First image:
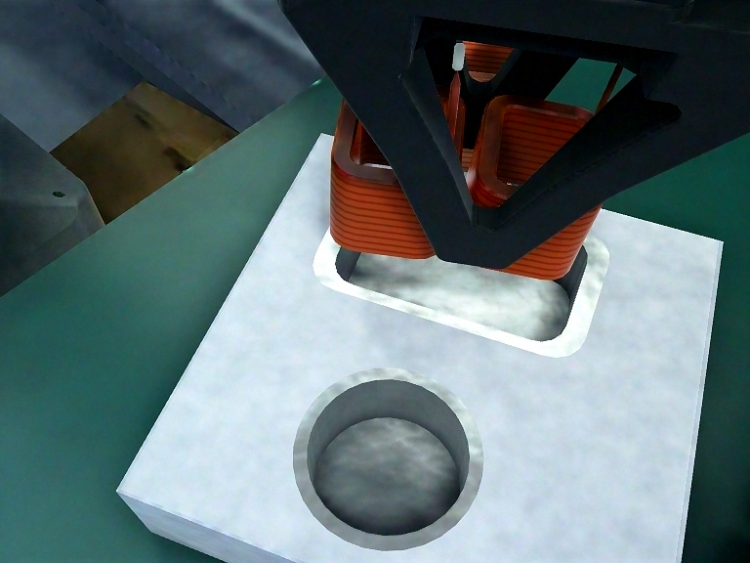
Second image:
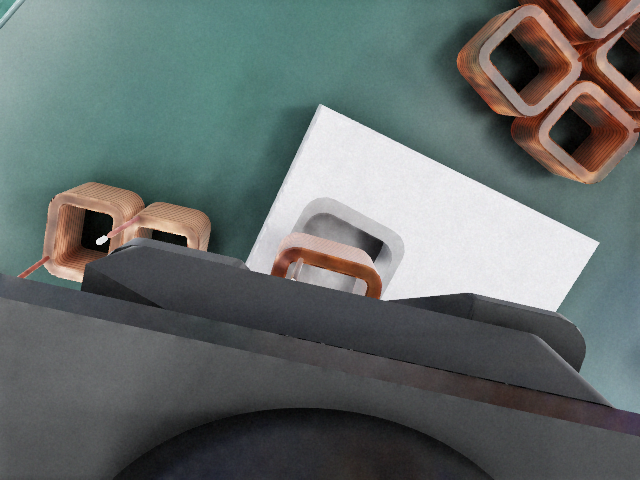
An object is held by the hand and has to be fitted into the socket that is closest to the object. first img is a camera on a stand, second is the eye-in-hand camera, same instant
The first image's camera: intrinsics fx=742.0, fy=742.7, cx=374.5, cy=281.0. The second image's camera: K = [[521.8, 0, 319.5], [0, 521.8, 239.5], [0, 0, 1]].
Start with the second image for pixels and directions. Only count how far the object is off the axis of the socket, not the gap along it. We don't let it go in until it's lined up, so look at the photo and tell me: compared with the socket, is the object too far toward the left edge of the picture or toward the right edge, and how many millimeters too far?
Toward the left edge, 3.5 mm

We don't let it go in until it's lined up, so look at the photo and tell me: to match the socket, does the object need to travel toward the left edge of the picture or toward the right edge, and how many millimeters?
Toward the right edge, 3.5 mm

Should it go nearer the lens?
Yes

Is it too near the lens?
No

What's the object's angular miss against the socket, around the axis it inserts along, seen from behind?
13 degrees counterclockwise

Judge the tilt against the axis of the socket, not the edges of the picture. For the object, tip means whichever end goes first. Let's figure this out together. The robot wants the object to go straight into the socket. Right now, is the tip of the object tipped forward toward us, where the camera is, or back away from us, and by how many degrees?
Back away from us, 4 degrees.
